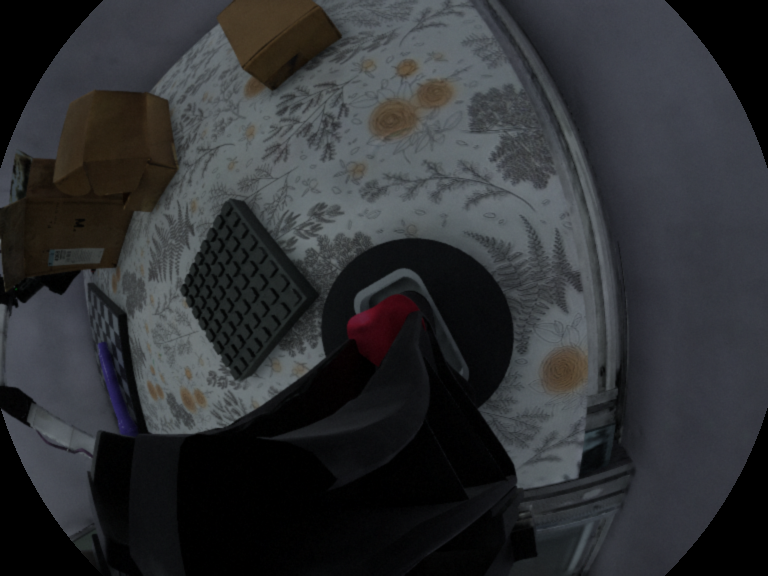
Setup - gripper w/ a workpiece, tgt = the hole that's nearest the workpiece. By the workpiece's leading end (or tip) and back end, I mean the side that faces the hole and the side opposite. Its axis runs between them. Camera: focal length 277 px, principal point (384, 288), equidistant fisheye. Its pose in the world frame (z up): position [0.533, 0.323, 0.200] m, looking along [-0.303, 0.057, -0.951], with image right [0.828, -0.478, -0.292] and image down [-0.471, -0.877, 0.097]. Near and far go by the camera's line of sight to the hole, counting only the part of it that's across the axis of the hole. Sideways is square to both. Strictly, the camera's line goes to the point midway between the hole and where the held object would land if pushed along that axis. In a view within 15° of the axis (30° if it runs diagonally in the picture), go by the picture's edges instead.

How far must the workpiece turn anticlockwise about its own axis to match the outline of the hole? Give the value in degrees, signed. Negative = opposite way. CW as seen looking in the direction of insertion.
0

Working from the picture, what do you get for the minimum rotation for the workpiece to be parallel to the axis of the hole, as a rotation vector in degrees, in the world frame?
[3, -4, 0]

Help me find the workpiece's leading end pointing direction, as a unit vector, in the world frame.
[-0.07, -0.05, -1.00]

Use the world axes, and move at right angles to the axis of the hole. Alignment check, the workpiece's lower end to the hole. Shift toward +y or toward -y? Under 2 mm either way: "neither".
+y

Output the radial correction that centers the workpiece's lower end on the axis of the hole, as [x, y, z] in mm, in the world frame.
[-6.1, 8.5, 0.0]

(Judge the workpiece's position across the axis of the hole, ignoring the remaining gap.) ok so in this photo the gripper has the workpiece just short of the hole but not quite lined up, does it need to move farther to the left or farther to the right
farther to the left

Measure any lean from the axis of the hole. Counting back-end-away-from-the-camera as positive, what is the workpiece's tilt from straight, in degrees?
-5 degrees

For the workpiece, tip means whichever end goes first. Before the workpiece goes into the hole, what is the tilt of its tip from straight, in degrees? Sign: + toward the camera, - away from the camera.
-5°

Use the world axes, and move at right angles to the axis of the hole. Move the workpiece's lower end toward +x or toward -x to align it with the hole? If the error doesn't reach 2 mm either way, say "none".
-x
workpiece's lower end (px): (417, 365)
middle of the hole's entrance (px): (411, 341)
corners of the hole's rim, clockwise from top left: (353, 303), (411, 270), (469, 378), (409, 403)
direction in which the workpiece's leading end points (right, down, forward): [0.26, -0.02, 0.97]
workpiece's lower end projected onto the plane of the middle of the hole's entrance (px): (425, 349)
